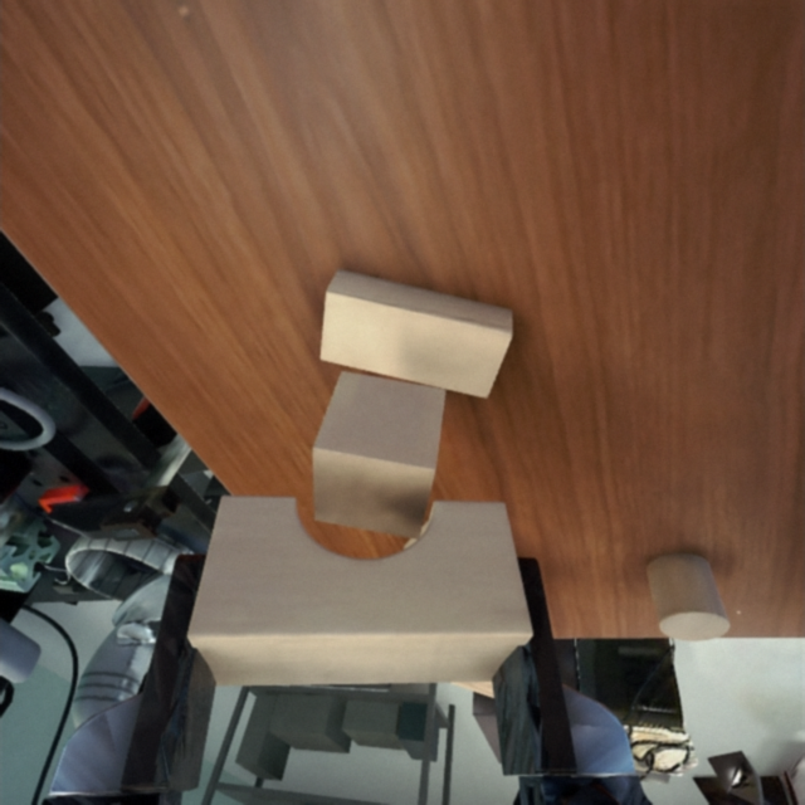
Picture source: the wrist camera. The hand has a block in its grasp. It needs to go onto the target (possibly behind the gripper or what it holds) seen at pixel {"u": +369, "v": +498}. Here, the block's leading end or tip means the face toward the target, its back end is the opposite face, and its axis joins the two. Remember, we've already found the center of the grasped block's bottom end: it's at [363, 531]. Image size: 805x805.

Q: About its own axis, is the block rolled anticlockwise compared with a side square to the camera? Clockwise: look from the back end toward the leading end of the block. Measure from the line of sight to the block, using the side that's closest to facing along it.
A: No

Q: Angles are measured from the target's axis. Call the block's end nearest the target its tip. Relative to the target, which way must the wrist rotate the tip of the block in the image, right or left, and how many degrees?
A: Right, 11 degrees

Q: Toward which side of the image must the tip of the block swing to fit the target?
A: Right

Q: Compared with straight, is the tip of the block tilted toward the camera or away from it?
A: The tip is tilted 2° toward the camera.

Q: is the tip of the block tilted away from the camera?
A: no

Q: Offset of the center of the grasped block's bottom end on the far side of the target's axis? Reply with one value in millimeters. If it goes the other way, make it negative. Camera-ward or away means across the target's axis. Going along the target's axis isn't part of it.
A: -0.2

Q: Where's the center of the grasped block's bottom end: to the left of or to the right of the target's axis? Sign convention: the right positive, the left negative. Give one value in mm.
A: 0.5

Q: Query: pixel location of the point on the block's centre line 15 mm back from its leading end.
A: [362, 594]

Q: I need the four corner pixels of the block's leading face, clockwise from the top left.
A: [220, 493], [505, 500], [477, 561], [238, 559]

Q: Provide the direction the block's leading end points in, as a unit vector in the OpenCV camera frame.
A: [-0.04, -0.72, 0.69]

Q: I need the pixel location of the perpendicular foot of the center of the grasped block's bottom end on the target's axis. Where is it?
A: [361, 531]

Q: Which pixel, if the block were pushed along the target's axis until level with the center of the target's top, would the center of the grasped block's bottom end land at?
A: [371, 498]

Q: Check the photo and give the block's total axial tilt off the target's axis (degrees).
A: 11
